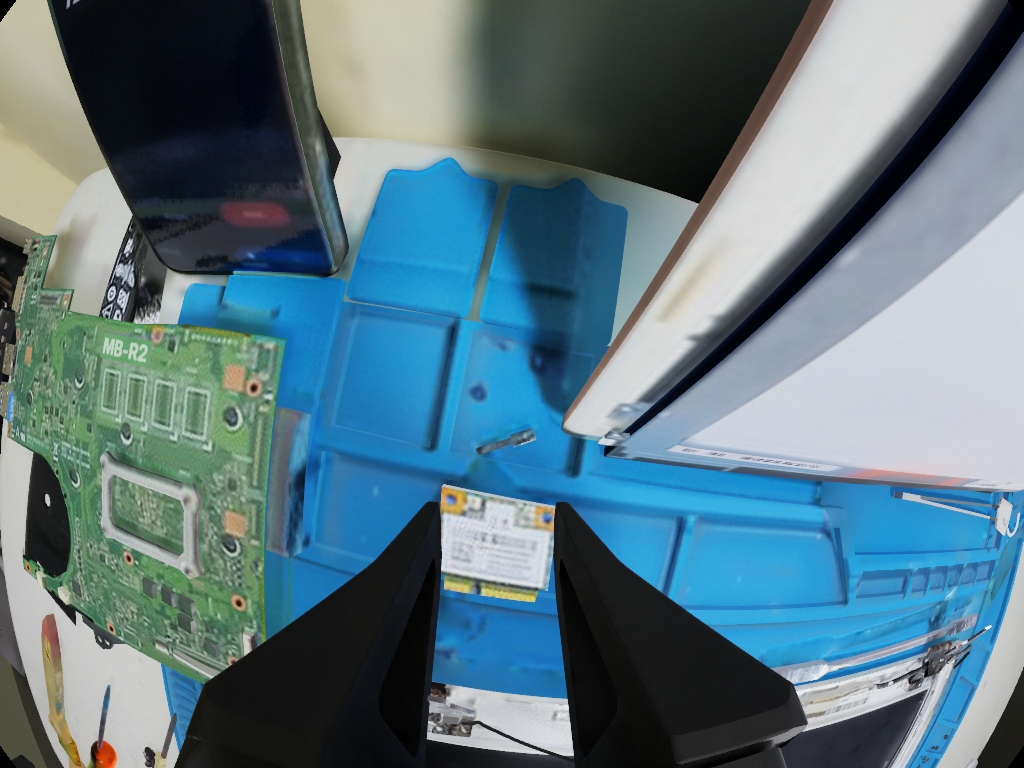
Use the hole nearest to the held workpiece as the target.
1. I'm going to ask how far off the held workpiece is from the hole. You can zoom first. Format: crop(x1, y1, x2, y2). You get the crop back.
crop(110, 110, 730, 730)
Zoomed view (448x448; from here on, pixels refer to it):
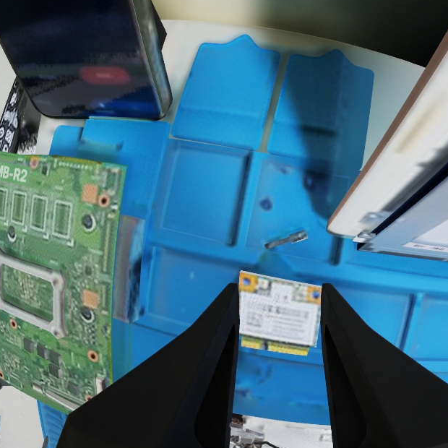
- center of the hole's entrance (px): (277, 311)
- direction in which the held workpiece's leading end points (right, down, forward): [-0.02, 0.04, 1.00]
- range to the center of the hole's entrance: 12.5 cm
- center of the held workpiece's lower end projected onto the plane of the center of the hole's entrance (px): (278, 310)
